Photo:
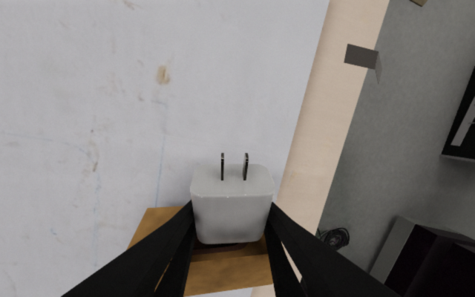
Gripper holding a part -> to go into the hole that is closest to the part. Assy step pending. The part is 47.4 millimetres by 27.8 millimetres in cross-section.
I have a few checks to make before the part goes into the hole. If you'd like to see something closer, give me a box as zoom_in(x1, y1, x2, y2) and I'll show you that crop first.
zoom_in(110, 67, 340, 297)
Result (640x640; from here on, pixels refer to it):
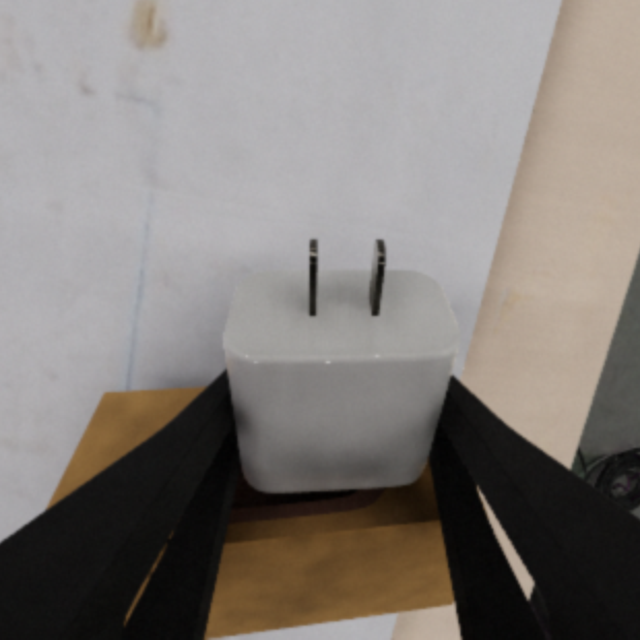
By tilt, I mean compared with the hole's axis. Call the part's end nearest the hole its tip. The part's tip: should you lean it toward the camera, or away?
toward
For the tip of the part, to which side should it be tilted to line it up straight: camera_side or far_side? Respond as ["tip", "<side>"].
["tip", "camera_side"]
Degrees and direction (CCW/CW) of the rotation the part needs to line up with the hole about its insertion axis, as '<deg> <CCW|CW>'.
2 CCW
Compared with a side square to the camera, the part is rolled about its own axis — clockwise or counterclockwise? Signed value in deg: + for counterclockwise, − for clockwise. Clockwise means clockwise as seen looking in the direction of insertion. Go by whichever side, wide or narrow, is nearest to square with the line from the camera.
6
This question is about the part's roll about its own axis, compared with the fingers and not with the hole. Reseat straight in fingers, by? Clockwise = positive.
+3°
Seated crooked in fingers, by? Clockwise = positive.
-3°
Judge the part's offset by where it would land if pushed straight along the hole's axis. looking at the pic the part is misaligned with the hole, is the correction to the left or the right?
to the left
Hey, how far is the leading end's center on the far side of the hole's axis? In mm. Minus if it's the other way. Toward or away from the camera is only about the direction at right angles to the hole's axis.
-1.6
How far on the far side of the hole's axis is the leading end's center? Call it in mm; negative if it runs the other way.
-1.6
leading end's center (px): [334, 439]
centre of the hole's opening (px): [276, 446]
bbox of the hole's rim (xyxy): [166, 395, 373, 515]
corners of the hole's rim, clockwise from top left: [194, 405], [357, 395], [373, 495], [166, 515]
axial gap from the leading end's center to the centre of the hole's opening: 4.2 mm
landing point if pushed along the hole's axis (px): [334, 449]
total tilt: 2°
